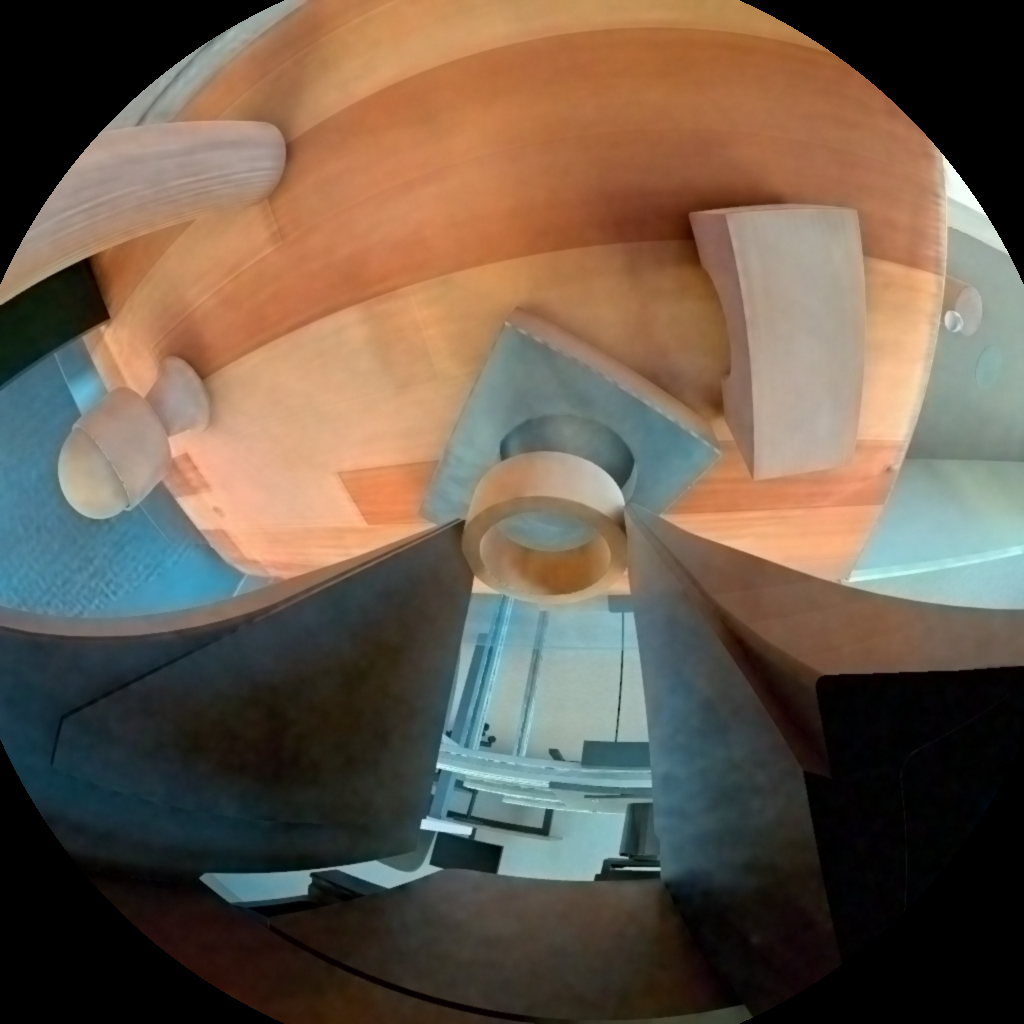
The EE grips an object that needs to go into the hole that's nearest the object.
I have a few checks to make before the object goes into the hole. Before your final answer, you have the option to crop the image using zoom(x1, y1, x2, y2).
zoom(410, 340, 670, 600)
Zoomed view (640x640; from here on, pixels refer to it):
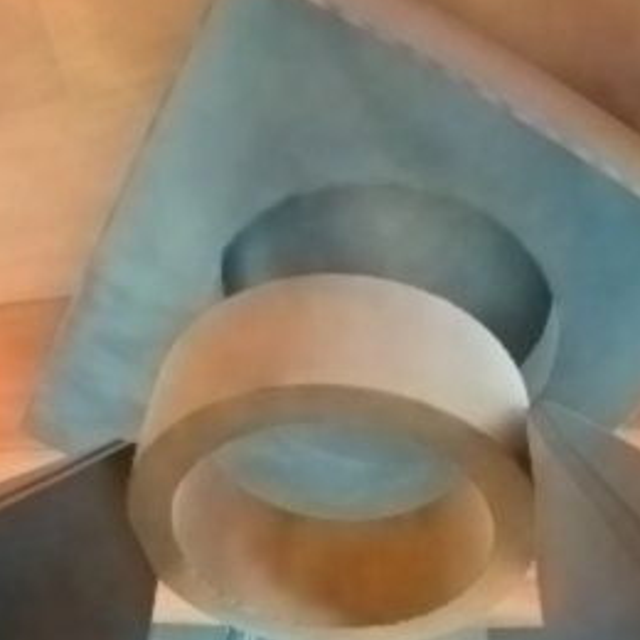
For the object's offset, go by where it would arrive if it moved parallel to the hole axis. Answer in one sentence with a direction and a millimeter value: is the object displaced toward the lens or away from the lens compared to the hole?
It is displaced 2.3 mm away from the lens.
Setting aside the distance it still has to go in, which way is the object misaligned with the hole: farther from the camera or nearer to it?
Farther
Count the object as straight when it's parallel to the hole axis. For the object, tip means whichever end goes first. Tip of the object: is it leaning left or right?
Left.
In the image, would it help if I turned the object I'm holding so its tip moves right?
Yes
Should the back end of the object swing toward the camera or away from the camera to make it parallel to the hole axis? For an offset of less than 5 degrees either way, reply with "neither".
neither
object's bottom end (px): (341, 427)
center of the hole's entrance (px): (379, 337)
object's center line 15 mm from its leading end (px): (331, 538)
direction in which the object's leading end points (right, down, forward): [0.13, -0.70, 0.70]
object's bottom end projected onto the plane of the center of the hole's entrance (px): (354, 349)
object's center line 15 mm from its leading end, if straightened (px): (321, 535)
